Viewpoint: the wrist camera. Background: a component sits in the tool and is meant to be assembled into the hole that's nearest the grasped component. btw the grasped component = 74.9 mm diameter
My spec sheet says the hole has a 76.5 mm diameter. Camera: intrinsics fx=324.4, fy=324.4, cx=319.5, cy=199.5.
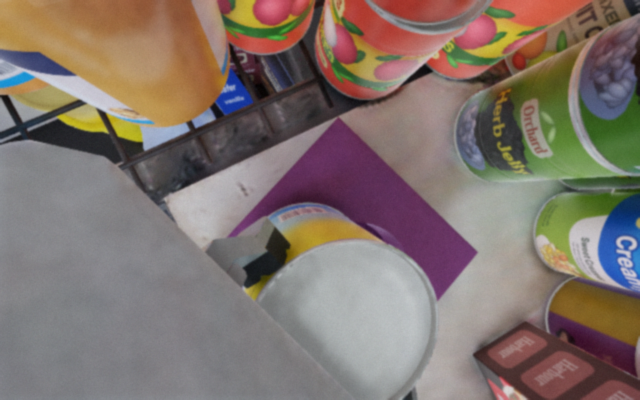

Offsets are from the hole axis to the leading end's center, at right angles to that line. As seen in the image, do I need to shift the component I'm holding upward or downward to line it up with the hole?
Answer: downward

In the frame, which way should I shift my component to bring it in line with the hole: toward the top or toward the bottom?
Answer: bottom

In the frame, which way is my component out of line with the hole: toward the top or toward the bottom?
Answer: top

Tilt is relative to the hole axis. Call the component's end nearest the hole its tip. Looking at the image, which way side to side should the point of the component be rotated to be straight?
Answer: Right

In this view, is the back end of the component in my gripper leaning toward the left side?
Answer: No

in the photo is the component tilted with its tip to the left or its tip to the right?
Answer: left

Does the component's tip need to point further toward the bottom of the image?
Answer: Yes

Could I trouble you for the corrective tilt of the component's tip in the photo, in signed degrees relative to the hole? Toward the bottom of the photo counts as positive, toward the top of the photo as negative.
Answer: +9°

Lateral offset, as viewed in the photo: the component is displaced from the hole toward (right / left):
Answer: Left

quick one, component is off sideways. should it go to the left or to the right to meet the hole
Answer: to the right
